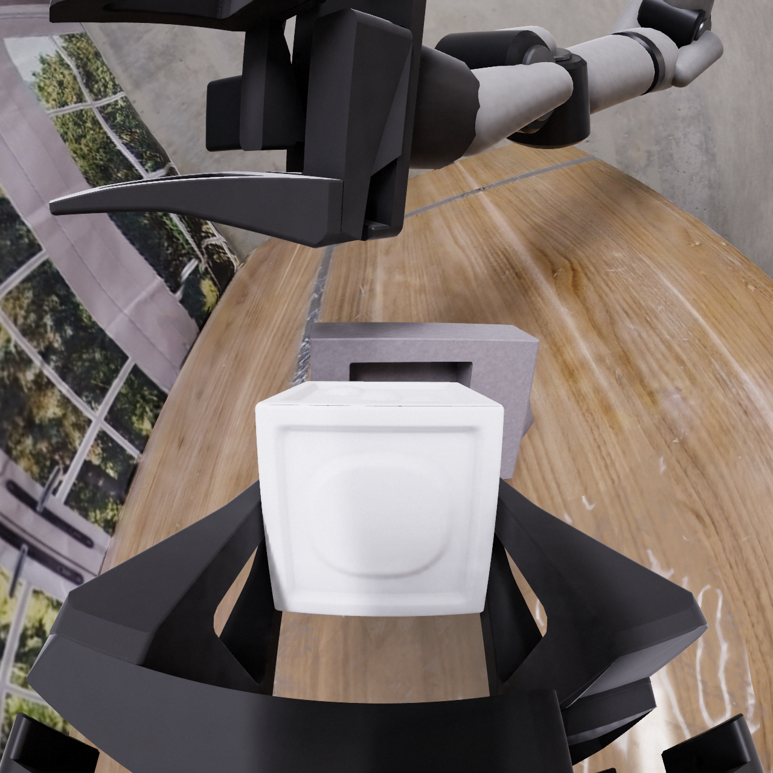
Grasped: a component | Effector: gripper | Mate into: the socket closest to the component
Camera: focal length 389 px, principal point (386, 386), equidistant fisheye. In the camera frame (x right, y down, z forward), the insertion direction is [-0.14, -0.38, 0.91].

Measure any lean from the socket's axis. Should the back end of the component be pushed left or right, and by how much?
Right, 3°

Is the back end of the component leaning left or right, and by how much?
Left, 3°

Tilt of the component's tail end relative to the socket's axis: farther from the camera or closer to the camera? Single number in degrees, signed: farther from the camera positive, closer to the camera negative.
-18

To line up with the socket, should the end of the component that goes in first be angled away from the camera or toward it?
toward

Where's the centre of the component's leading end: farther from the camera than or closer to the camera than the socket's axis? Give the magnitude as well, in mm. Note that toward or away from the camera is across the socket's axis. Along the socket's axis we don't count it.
Closer, 11 mm
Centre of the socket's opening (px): (409, 419)
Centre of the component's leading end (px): (381, 457)
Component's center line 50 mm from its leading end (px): (378, 519)
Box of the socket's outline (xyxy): [349, 361, 473, 472]
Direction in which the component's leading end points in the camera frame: [0.00, -0.10, 0.99]
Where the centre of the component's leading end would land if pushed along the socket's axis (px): (369, 410)
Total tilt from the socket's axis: 18°
